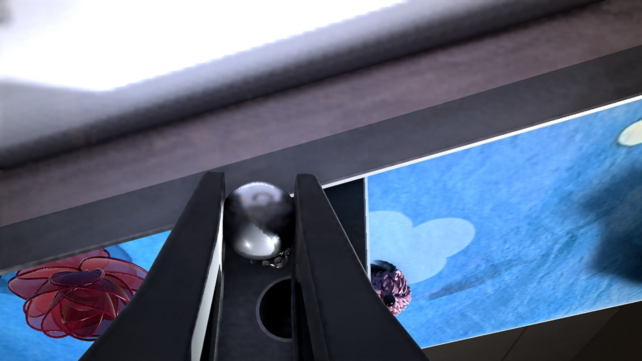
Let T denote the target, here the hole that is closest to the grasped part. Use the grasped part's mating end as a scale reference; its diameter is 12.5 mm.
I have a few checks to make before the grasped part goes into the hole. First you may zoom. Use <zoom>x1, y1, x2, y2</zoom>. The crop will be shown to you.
<zoom>200, 131, 430, 361</zoom>
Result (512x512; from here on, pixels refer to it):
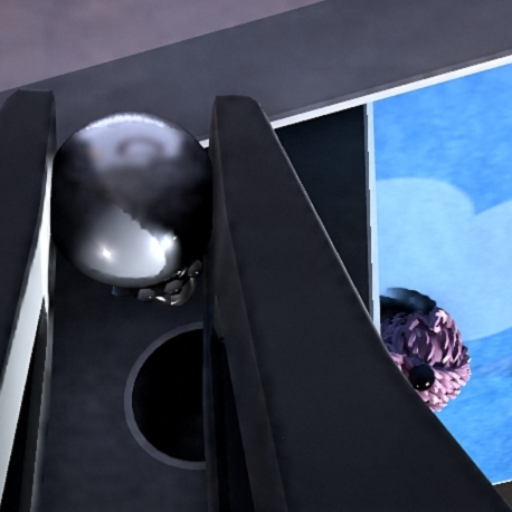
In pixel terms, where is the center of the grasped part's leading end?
(173, 303)
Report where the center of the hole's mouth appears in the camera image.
(203, 392)
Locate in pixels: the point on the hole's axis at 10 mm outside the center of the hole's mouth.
(186, 346)
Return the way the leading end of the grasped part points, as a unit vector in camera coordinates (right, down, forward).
[0.14, 0.60, 0.78]
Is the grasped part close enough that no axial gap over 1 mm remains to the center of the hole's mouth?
no
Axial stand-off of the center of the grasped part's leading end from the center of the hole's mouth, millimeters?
22.8 mm
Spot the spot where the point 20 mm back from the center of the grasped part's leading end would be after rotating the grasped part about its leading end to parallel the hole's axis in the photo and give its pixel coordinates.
(127, 171)
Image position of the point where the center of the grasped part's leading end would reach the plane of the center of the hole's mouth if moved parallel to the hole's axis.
(213, 415)
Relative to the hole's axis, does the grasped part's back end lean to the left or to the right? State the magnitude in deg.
left, 1°
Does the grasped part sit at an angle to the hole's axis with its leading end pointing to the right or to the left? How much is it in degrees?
right, 1°
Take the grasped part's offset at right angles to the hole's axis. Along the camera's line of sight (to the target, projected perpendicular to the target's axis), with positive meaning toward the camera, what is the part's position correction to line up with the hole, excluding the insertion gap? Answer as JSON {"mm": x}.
{"mm": -2.7}
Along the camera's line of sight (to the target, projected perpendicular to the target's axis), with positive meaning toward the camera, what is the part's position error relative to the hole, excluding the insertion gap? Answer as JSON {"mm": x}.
{"mm": 2.7}
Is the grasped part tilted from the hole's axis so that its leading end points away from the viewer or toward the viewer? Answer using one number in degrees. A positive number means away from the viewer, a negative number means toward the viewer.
-1
